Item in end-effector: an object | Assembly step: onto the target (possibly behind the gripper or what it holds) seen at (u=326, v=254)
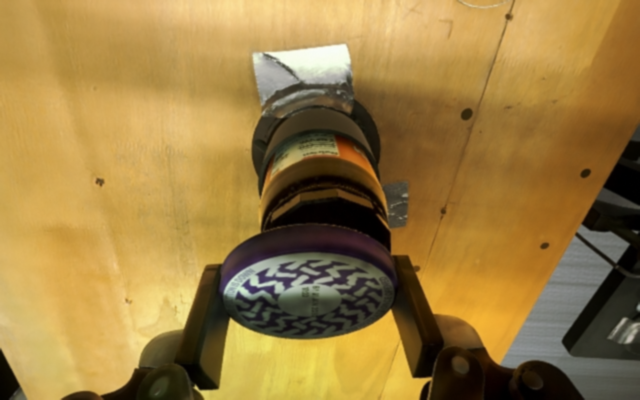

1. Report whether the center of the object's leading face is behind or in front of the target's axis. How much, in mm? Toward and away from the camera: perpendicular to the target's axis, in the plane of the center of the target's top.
in front, 5 mm
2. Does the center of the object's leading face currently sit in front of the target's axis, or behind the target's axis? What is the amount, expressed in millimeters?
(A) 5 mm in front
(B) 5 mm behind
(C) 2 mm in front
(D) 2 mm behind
A
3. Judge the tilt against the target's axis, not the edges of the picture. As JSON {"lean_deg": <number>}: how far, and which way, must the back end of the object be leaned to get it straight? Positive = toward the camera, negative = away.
{"lean_deg": 16.0}
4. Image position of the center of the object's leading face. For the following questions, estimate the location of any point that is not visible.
[309, 280]
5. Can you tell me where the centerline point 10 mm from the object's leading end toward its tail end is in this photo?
[309, 304]
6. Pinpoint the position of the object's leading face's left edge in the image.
[223, 285]
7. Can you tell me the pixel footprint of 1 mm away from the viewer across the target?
1.7
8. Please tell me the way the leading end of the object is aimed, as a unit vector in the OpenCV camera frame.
[-0.04, -0.69, 0.72]
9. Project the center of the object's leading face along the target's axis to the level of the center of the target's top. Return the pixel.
[308, 247]
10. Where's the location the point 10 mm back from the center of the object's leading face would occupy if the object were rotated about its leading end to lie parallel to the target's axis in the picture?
[309, 299]
